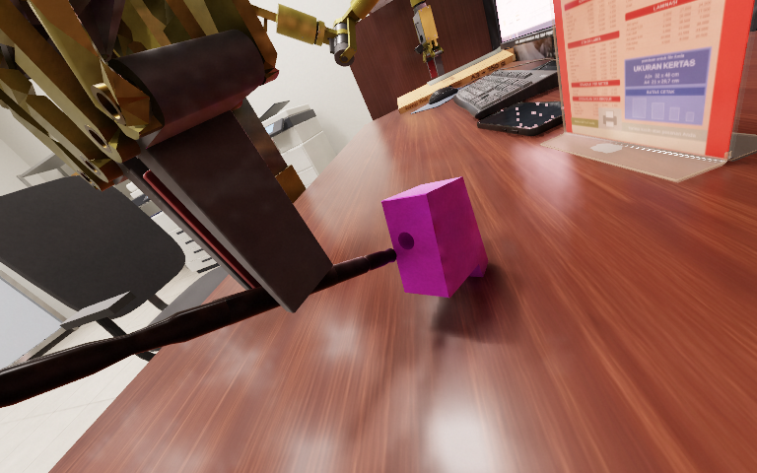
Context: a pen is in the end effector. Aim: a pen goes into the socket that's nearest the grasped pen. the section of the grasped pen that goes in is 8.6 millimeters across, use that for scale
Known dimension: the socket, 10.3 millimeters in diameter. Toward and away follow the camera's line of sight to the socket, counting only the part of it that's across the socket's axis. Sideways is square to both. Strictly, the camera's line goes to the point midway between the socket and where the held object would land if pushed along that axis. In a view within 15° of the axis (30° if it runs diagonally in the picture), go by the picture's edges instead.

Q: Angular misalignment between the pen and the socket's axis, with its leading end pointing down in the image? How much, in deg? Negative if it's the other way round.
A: +9
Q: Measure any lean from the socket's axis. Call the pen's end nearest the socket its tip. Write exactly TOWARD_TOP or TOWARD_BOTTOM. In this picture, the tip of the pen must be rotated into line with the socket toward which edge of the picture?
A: TOWARD_TOP
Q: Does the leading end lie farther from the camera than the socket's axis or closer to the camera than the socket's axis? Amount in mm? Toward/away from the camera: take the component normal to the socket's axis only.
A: farther, 11.5 mm
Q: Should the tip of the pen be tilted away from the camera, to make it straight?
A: No
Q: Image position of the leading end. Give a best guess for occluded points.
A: (391, 255)
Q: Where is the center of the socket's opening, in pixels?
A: (406, 241)
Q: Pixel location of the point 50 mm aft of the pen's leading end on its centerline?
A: (320, 279)
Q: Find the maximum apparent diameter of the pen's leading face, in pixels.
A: 15 px
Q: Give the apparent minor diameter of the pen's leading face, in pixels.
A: 11 px
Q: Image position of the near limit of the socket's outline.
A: (412, 236)
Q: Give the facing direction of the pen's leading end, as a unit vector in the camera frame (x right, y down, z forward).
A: [0.64, -0.16, 0.75]
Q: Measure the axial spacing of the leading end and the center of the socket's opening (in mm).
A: 3.4 mm
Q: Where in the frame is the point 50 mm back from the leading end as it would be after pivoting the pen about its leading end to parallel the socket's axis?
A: (325, 299)
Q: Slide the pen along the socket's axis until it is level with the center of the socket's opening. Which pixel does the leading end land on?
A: (395, 252)
